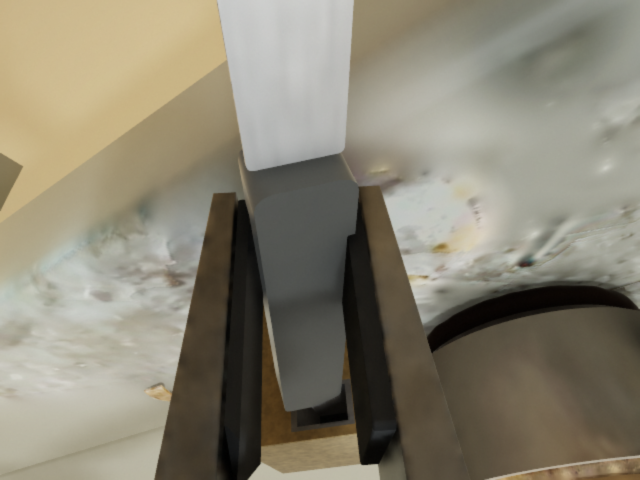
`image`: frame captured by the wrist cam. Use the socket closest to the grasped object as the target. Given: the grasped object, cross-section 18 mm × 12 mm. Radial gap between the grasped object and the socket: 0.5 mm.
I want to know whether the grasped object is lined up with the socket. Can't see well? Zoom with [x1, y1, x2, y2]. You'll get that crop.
[160, 260, 380, 480]
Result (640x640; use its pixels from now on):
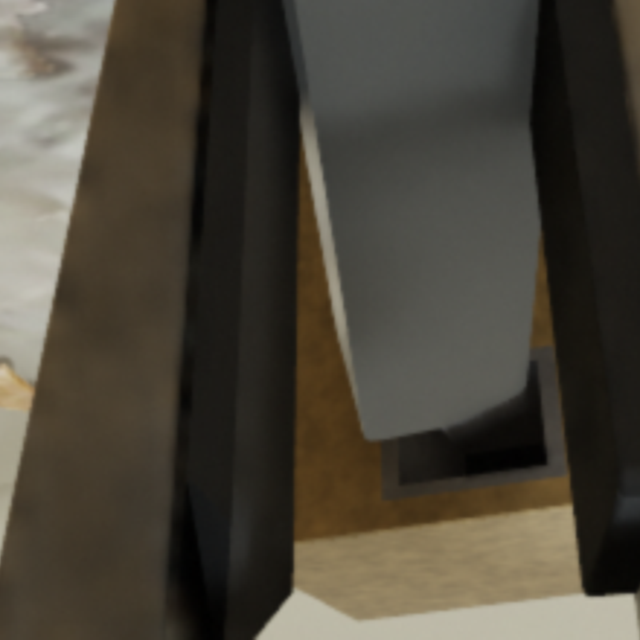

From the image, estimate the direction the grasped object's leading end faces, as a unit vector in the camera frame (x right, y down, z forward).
[0.00, 0.62, 0.79]

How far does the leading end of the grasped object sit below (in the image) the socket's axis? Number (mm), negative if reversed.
1.5

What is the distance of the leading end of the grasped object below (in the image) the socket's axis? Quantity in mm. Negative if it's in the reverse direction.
1.5

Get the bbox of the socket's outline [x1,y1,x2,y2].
[396, 359, 547, 485]

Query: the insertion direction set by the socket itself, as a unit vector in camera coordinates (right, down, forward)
[0.26, 0.58, 0.77]

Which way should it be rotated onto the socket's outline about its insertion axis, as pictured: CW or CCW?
CW

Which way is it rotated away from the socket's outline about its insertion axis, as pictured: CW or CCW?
CCW

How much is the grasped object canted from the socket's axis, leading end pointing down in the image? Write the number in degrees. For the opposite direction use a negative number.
1

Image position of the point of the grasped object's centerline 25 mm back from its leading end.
(426, 283)

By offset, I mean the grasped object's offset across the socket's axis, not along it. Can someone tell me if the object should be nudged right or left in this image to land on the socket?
It should be nudged left.

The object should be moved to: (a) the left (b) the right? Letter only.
a

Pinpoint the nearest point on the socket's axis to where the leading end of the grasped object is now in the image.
(417, 361)

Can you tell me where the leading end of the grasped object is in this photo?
(431, 373)

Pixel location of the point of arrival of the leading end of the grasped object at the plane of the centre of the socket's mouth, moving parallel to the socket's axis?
(482, 432)
